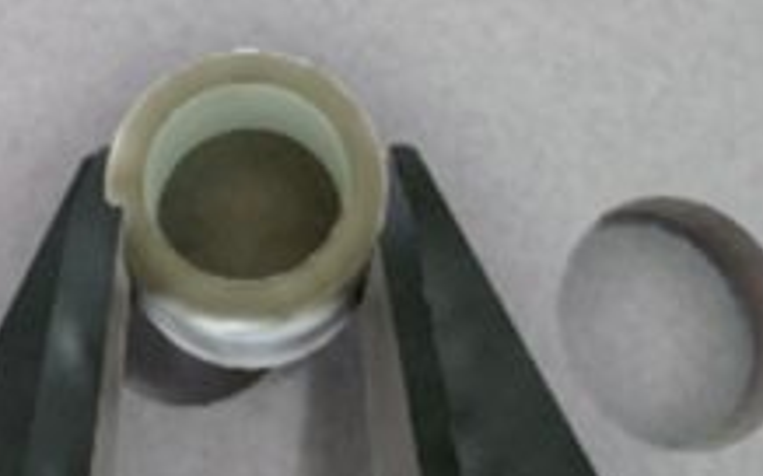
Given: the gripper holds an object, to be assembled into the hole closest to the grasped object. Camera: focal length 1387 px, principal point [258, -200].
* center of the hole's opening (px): [191, 273]
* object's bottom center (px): [251, 246]
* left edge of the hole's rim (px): [68, 272]
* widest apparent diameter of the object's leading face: 244 px
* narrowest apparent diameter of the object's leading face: 240 px
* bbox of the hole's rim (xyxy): [68, 149, 311, 405]
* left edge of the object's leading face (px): [130, 248]
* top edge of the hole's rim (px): [193, 149]
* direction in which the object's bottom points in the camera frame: [0.02, 0.57, 0.82]
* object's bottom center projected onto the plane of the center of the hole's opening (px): [245, 258]
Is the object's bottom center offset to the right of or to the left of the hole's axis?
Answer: right
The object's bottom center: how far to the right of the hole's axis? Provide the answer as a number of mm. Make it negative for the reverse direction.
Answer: 3.5
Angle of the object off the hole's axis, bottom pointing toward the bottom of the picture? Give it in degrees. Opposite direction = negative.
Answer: 11.3
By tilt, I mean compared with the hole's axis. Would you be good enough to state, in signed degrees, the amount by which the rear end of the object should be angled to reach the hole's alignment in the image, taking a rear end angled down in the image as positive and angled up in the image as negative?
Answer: +11.3°
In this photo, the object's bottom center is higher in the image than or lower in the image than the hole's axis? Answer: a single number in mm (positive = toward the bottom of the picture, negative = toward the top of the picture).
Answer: -0.9
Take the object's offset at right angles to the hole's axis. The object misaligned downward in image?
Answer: No
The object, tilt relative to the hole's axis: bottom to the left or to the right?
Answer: right
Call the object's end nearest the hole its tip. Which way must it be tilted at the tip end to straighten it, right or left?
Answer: left
